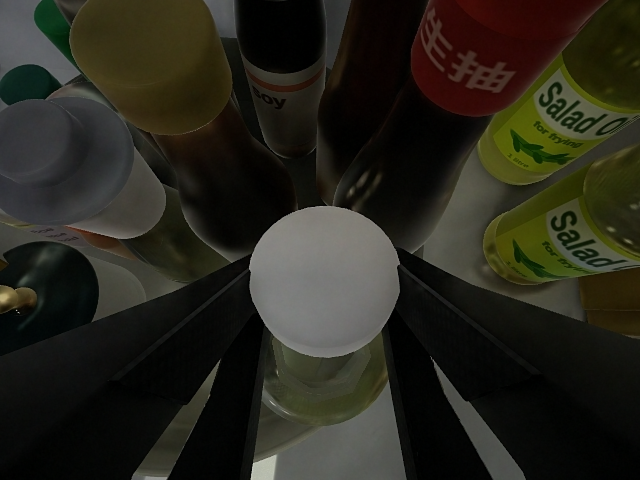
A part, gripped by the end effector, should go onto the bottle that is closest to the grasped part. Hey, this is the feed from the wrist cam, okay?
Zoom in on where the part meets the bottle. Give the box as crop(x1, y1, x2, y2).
crop(90, 100, 470, 480)
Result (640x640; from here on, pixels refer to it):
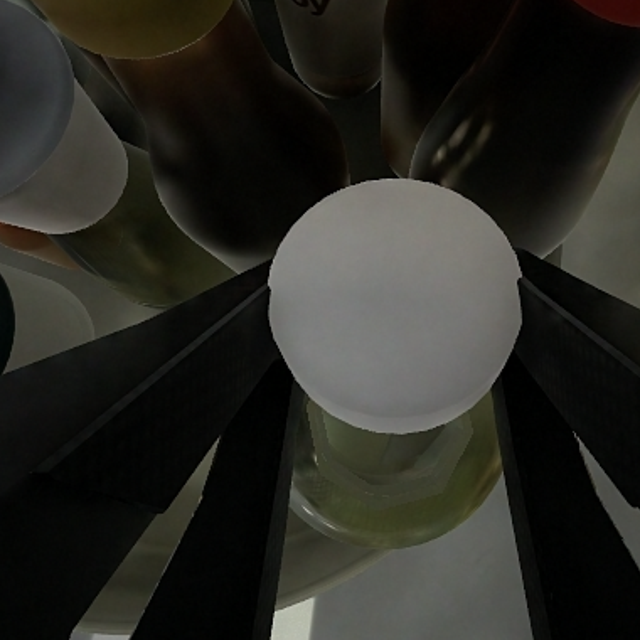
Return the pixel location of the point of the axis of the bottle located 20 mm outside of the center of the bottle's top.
(393, 431)
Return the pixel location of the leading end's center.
(395, 316)
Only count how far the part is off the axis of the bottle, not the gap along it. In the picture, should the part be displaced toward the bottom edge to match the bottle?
Yes
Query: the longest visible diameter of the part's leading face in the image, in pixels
227 px
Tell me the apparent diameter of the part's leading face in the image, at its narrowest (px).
213 px
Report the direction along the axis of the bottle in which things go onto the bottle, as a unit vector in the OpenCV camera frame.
[-0.02, 0.26, 0.97]
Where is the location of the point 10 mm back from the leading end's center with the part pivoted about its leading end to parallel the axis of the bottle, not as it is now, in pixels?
(398, 307)
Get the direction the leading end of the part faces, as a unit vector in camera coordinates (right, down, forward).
[0.02, 0.52, 0.85]
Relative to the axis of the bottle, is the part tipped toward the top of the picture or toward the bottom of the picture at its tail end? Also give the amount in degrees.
Up, 16.5°
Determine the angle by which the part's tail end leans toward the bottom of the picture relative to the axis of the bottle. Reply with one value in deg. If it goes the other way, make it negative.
-16.5
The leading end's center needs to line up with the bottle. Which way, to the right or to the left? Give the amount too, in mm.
Left, 0.6 mm
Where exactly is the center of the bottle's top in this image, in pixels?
(389, 419)
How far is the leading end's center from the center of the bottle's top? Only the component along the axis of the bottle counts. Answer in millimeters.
Hard to tell from nearly end-on: about 7 to 18 mm. A look from the side would help.
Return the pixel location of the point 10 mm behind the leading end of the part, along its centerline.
(395, 284)
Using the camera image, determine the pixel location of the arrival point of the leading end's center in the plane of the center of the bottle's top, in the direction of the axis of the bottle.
(392, 325)
